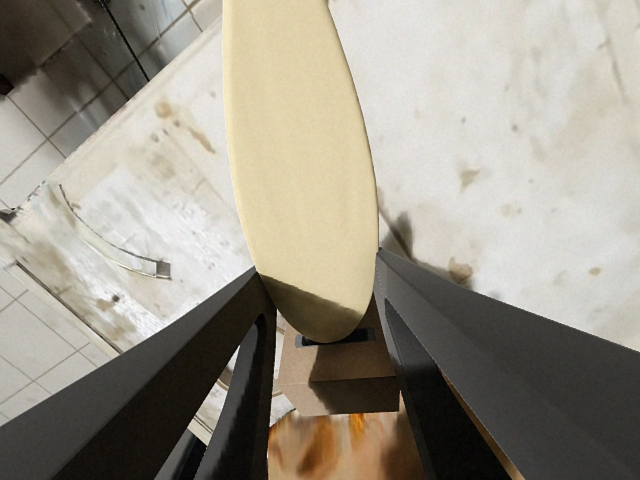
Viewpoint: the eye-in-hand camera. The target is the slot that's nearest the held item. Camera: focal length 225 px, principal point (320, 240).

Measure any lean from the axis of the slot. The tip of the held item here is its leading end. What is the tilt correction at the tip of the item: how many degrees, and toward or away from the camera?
7° toward the camera

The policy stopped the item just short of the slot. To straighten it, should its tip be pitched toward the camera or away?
Its tip should be pitched toward the camera.

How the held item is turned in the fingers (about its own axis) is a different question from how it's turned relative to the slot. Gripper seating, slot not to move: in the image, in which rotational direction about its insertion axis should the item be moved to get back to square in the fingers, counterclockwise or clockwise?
Clockwise

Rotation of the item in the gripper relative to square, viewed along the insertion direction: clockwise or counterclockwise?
Counterclockwise

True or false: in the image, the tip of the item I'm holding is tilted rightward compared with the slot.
False

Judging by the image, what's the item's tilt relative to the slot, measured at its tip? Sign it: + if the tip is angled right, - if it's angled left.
-4°

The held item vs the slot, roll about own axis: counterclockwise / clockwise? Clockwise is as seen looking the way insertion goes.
Counterclockwise

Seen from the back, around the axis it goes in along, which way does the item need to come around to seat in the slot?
Clockwise

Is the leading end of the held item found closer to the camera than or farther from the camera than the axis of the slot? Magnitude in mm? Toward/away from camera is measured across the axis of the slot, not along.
3.4 mm closer

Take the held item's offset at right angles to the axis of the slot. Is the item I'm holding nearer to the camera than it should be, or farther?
It's nearer than it should be.

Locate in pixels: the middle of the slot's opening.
(334, 337)

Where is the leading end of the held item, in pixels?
(332, 338)

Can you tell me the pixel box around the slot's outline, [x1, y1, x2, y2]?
[301, 328, 368, 346]

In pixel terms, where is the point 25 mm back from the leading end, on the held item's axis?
(326, 307)

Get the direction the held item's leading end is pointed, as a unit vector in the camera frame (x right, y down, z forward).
[0.11, 0.72, 0.68]

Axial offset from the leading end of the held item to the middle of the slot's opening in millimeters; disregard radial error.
6.0 mm

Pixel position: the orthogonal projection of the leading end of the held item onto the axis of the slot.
(331, 330)

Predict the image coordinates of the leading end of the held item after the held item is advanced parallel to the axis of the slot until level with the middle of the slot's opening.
(334, 345)
